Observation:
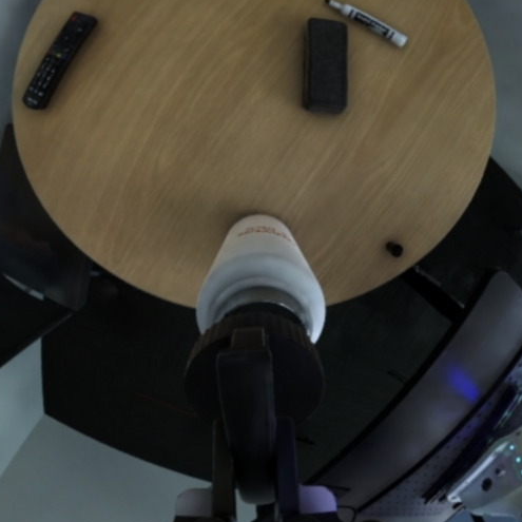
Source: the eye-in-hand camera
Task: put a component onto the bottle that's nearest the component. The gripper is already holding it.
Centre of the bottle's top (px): (261,343)
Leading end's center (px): (254,369)
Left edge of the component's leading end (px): (190,368)
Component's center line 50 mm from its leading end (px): (254,441)
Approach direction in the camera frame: [0.04, -0.38, 0.93]
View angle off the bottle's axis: 32 degrees
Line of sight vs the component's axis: 37 degrees
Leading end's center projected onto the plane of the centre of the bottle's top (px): (254,349)
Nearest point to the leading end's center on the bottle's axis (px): (261,363)

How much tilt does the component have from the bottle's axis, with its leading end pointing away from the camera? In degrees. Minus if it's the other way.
1

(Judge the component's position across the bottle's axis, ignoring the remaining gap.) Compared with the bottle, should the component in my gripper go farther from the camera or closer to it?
It should go closer to the camera.

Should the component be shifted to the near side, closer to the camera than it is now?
Yes
